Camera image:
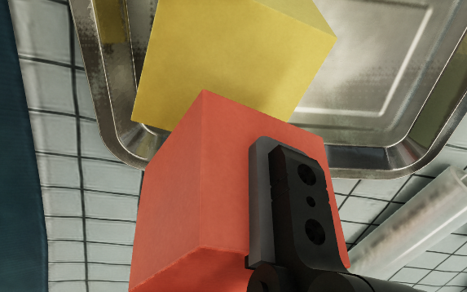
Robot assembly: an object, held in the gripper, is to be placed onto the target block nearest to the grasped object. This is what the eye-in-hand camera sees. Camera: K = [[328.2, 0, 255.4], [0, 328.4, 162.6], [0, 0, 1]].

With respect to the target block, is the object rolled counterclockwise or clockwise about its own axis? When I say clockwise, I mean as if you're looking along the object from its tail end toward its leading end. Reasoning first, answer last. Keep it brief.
Across its leading end, its midline runs from (169, 133) to (281, 168)
Matched to the target block, that would run from (166, 139) to (286, 163)
So it's rolled about 9° clockwise
Answer: clockwise
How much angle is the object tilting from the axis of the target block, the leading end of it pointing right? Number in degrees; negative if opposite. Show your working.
Leading end at (230, 152)
30 mm back along its center line: (233, 226)
If it were straight, that would be at (234, 215)
The difference has a component of 1.4 px left
At about 3.09 px/mm, that's 1.4 / 3.09 = 0.5 mm
Its tail end leans asin(0.5 / 30) = 1° that way, so its leading end points right
Answer: 1
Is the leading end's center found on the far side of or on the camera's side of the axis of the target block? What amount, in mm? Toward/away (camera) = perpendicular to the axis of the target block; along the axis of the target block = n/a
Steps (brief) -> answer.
Leading end at (230, 152), target block at (227, 82)
Gap along the axis ≈ 31.9 mm
Pushed straight on, it lands at (228, 106)
Its miss has a component of 24.0 px away from the camera
Scale that way ≈ 1.99 px/mm
Offset = 24.0 / 1.99 = 12.1 mm
Answer: far side, 12.1 mm
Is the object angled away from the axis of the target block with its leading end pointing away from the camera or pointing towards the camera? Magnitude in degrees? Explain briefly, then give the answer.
Leading end at (230, 152)
30 mm back along its center line: (233, 226)
If it were straight, that would be at (234, 215)
The difference has a component of 14.0 px away from the camera
At about 1.89 px/mm, that's 14.0 / 1.89 = 7.4 mm
Its tail end leans asin(7.4 / 30) = 14° that way, so its leading end points towards the camera
Answer: towards, 14 degrees
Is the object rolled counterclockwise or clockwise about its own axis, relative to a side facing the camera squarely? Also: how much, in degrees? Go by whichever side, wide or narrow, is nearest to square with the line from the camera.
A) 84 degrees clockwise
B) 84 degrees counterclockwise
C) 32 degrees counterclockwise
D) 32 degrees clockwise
D
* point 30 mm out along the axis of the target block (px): (230, 123)
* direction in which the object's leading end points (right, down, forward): [-0.07, -0.84, 0.54]
